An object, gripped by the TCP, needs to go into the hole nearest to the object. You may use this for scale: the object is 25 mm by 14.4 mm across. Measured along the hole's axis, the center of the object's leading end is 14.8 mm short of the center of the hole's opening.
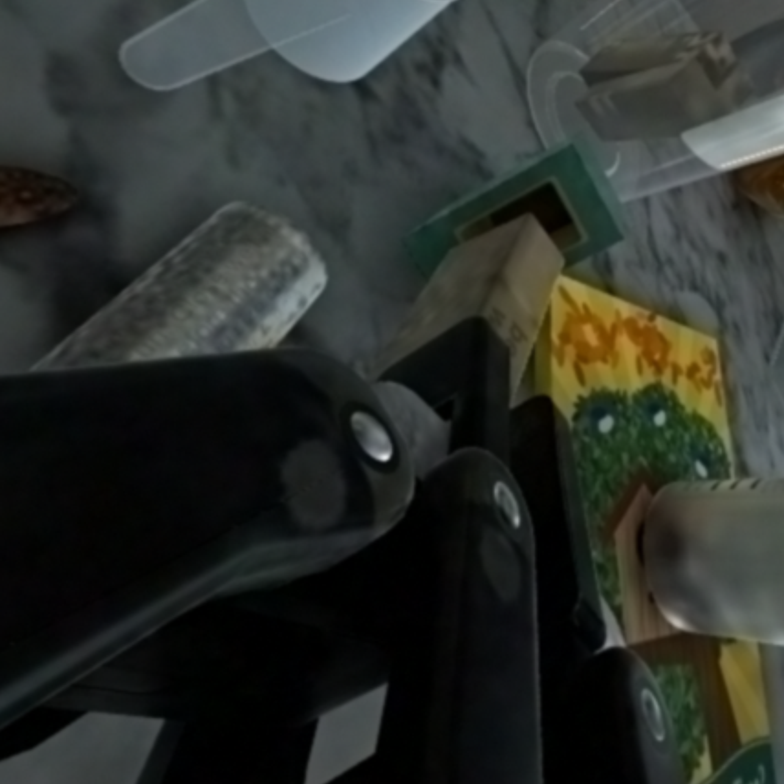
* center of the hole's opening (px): (520, 234)
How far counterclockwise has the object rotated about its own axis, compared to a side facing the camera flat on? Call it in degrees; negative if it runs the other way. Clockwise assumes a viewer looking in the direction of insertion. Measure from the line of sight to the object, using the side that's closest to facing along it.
-32
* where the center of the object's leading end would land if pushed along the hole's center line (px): (516, 238)
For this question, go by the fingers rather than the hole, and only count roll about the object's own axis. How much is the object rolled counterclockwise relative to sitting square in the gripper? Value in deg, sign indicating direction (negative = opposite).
0
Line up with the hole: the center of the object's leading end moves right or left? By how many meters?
0.001 m right
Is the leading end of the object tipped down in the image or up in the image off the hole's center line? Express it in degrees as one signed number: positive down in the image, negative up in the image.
-20
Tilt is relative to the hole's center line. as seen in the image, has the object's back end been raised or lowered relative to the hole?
it's been lowered.
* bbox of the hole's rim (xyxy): [458, 180, 583, 286]
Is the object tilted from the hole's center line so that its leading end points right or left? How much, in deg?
8 deg right
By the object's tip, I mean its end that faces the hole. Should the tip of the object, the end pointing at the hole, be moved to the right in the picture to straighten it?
No
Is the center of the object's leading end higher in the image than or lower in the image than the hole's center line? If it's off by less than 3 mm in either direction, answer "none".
none
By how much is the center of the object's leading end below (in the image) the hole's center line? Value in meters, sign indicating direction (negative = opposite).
0.001
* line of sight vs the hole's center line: 17 deg
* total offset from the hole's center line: 0.001 m
